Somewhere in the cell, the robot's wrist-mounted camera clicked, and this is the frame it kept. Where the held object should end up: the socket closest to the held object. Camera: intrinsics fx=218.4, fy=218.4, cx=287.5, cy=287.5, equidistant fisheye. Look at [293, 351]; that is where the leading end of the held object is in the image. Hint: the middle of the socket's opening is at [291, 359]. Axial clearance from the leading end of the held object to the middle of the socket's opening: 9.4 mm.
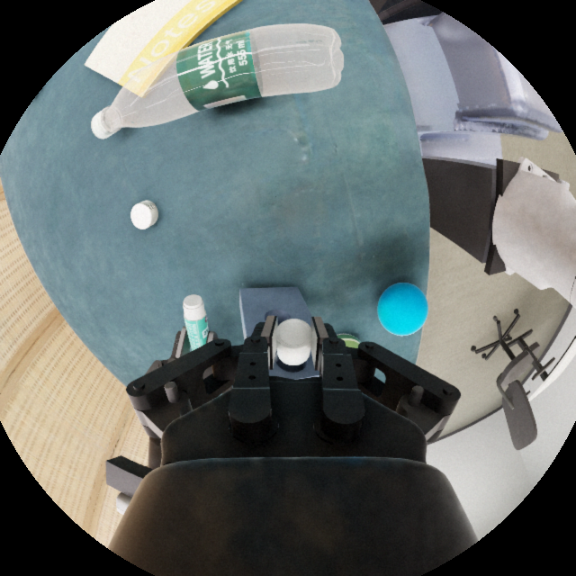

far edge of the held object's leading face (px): [296, 337]
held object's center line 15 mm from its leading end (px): [293, 340]
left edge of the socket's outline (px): [275, 355]
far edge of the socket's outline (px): [294, 347]
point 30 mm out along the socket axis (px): [297, 332]
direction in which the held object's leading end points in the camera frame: [0.01, 0.72, 0.69]
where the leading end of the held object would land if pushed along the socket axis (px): [291, 358]
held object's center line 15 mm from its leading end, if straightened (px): [296, 337]
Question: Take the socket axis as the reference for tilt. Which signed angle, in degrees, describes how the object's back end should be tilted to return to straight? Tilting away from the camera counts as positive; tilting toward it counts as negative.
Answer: +12°
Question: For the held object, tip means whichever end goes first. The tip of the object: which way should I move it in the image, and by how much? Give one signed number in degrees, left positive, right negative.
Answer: 6°
